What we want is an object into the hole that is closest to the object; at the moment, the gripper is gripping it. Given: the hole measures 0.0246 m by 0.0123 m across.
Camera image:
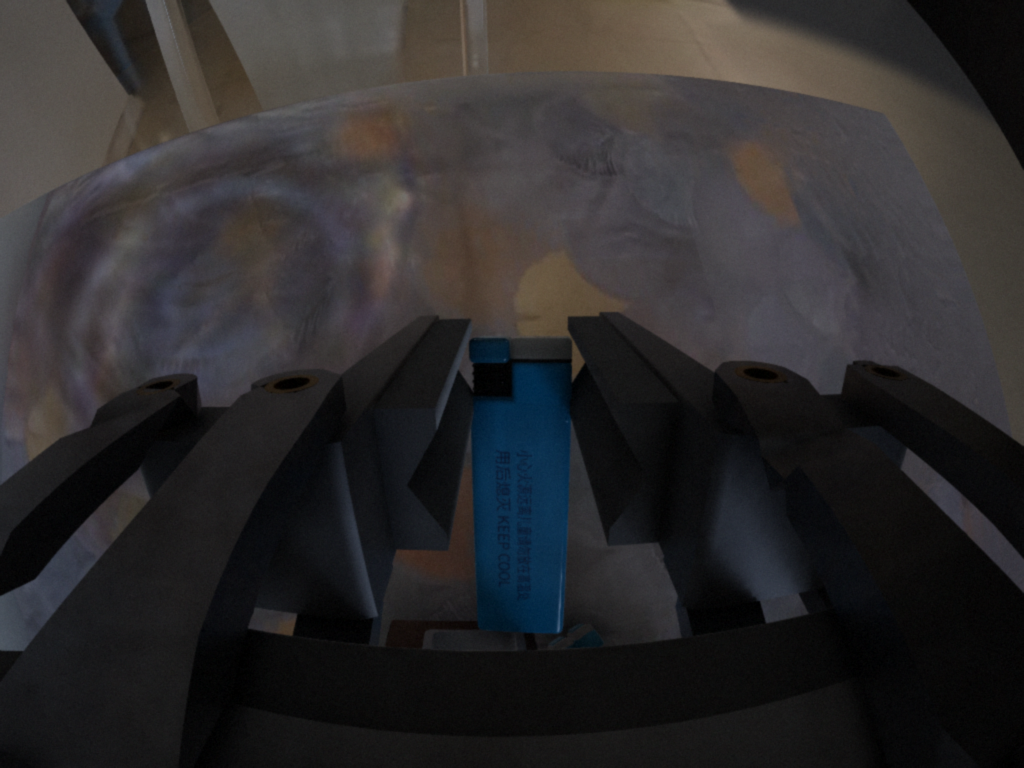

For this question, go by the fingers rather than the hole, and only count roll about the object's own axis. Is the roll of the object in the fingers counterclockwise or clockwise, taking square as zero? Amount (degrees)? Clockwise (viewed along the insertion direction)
clockwise, 5°
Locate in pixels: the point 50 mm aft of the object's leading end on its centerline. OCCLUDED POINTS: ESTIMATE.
[521, 456]
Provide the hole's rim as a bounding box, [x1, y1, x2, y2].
[430, 631, 518, 656]
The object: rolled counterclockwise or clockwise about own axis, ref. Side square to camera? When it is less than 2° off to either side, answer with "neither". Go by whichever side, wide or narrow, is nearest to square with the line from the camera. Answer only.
clockwise
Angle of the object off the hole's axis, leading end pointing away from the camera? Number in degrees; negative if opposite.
3
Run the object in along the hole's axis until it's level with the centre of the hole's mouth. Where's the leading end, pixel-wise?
[520, 645]
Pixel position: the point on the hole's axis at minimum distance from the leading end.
[473, 620]
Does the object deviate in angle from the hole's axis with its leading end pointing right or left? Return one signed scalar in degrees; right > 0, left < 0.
1
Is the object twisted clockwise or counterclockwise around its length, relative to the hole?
clockwise
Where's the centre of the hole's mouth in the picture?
[474, 643]
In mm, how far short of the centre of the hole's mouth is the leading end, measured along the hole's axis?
8.4 mm
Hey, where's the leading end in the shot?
[521, 623]
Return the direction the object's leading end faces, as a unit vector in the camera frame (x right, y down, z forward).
[0.00, 0.99, 0.15]
